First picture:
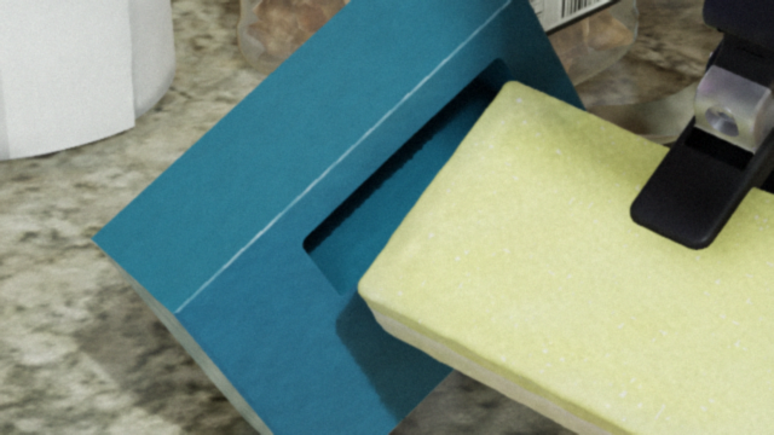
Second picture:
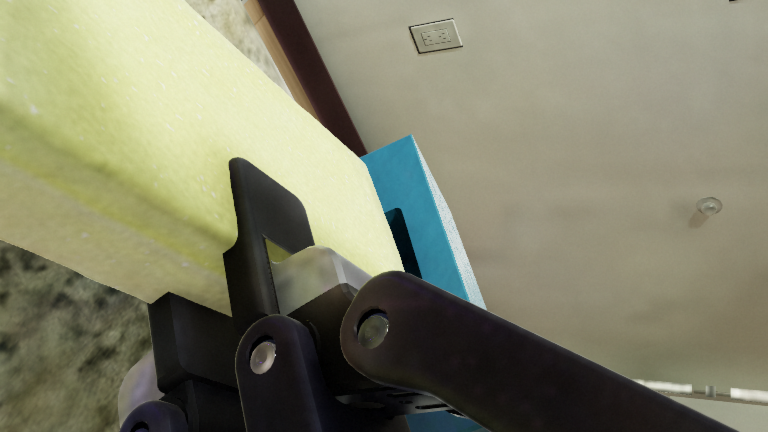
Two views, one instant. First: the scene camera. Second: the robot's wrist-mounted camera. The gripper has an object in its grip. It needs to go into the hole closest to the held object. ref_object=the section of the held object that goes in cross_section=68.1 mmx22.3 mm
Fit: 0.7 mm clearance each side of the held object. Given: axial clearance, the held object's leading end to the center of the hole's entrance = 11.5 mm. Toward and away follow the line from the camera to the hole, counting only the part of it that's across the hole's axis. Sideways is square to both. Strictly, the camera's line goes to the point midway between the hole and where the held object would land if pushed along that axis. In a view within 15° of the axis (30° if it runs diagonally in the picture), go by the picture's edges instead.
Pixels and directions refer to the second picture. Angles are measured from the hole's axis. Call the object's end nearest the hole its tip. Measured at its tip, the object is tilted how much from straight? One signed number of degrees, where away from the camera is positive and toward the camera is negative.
+9°
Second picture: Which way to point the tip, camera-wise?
Toward the camera.
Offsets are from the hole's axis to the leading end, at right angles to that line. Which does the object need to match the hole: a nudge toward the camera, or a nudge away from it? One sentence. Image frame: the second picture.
It needs a nudge toward the camera.
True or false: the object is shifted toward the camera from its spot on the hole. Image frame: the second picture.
False
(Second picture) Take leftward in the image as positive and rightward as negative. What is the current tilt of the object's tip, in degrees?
-13°
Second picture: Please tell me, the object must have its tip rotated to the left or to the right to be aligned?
To the left.
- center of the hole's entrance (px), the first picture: (419, 176)
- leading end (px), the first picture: (442, 200)
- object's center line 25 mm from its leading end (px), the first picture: (523, 238)
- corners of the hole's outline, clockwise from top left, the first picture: (299, 241), (500, 53), (534, 114), (340, 298)
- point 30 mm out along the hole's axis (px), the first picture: (492, 226)
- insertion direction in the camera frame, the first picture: [-0.57, -0.42, 0.71]
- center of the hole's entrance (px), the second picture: (386, 298)
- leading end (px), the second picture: (367, 270)
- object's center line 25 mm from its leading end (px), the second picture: (315, 233)
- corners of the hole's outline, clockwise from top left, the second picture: (335, 234), (401, 205), (452, 383), (365, 418)
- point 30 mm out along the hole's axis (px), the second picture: (340, 231)
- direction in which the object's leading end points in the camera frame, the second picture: [0.51, 0.42, 0.75]
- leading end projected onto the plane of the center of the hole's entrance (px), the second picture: (384, 294)
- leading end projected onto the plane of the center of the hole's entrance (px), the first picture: (415, 181)
